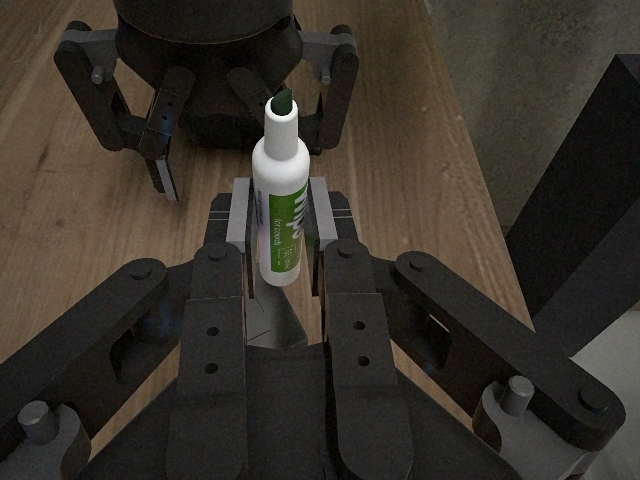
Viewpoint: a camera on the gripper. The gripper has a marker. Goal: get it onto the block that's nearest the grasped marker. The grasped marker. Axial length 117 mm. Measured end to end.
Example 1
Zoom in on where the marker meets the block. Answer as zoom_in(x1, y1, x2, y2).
zoom_in(70, 90, 460, 480)
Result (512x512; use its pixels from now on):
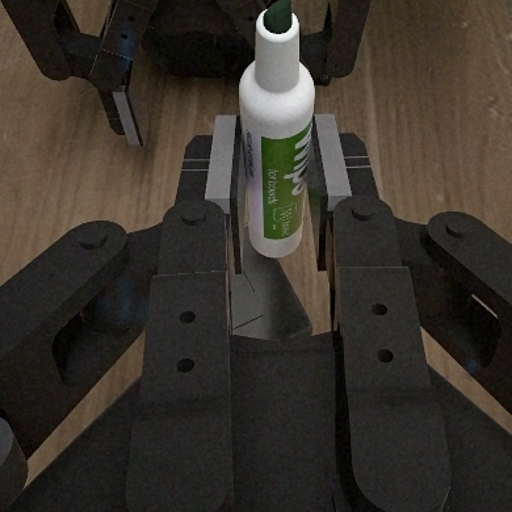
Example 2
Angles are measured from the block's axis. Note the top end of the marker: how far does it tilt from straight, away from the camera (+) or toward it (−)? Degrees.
-13°
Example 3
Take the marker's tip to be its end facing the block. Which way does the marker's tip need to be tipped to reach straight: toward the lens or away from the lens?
Toward the lens, by 13°.
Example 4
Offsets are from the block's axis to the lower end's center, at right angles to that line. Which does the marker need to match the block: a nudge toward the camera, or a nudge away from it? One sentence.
It needs a nudge toward the camera.
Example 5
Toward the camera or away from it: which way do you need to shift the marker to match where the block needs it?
Toward
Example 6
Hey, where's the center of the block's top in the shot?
[218, 296]
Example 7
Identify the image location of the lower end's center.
[275, 233]
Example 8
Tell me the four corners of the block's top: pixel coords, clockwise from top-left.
[126, 267], [256, 218], [314, 326], [172, 391]
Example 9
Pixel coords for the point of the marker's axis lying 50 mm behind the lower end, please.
[275, 169]
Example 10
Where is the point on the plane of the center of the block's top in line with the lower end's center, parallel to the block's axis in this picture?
[276, 274]
